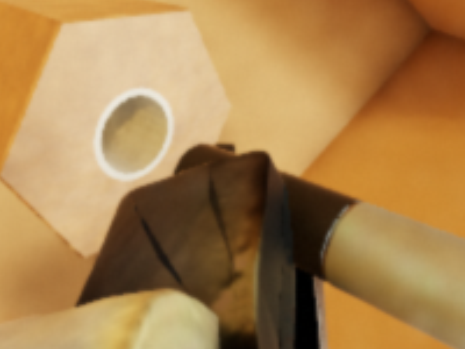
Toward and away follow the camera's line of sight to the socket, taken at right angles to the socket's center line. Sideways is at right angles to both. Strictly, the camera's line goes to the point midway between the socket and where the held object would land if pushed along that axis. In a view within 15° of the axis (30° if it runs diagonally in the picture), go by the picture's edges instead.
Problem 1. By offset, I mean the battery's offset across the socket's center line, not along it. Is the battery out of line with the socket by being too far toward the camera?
Yes
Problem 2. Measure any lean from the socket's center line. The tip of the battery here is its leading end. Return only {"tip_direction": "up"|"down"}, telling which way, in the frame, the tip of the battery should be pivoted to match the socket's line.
{"tip_direction": "up"}
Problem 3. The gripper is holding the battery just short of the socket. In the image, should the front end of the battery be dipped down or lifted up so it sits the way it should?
up
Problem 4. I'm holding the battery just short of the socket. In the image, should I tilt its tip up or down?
Up
